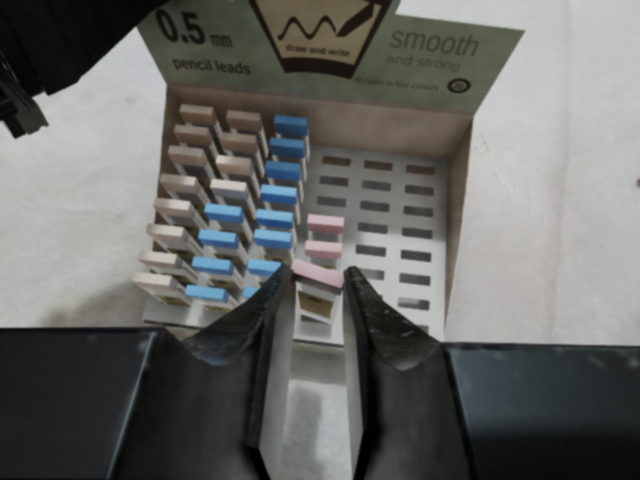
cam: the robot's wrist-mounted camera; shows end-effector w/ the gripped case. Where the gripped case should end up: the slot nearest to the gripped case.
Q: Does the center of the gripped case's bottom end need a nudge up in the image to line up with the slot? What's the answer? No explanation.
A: yes

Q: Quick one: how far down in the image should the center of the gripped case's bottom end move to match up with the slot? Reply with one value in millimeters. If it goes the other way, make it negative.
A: -3.2

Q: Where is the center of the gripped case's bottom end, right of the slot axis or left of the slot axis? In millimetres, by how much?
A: right, 0.1 mm

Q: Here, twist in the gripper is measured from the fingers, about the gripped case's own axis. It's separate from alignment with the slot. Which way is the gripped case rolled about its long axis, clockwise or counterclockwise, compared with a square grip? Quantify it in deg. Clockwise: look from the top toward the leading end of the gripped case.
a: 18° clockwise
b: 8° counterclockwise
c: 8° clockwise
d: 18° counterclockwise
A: a

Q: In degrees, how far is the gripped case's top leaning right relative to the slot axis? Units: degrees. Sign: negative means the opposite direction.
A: 1

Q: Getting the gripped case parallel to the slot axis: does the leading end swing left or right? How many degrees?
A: right, 1°

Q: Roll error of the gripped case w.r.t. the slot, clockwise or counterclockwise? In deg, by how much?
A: clockwise, 12°

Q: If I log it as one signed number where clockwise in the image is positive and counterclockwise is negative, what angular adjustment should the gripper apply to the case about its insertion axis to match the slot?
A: -12°

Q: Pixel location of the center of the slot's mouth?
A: (317, 317)

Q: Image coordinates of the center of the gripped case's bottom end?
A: (316, 314)

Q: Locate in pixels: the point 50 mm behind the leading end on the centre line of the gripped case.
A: (317, 289)

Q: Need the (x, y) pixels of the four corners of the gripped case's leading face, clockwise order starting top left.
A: (301, 302), (336, 314), (332, 325), (297, 313)

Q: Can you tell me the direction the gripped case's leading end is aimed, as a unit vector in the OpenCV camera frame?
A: [-0.01, 0.34, 0.94]

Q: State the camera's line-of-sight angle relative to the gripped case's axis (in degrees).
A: 10°

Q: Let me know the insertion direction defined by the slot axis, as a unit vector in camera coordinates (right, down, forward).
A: [0.00, 0.34, 0.94]

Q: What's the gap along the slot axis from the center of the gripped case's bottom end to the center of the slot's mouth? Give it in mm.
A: Can't tell exactly when looking along the axis: roughly 7 to 32 mm. A look from the side would help.

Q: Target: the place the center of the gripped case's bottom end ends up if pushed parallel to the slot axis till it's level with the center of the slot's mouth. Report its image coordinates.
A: (317, 323)
